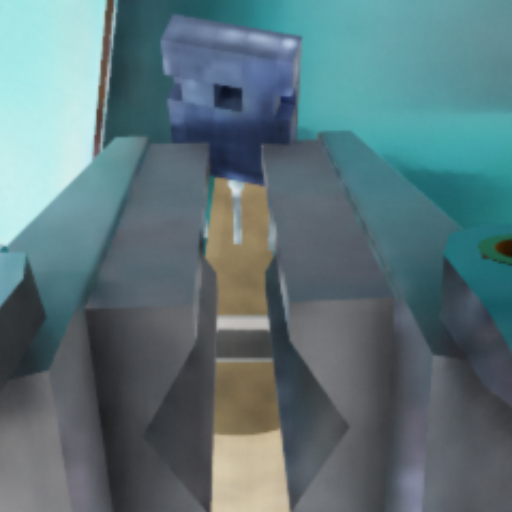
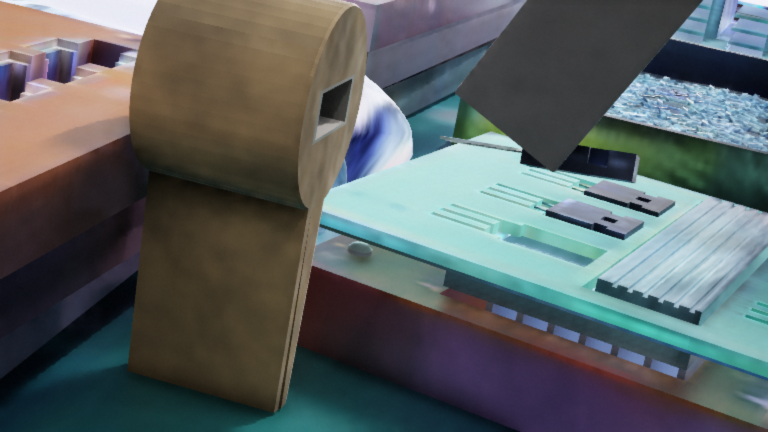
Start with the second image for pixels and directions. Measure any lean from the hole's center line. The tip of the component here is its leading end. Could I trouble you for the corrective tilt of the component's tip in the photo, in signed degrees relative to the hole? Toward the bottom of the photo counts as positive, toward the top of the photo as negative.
-4.3°
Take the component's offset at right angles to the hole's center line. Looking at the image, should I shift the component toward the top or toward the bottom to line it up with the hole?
Shift it toward the top of the image.
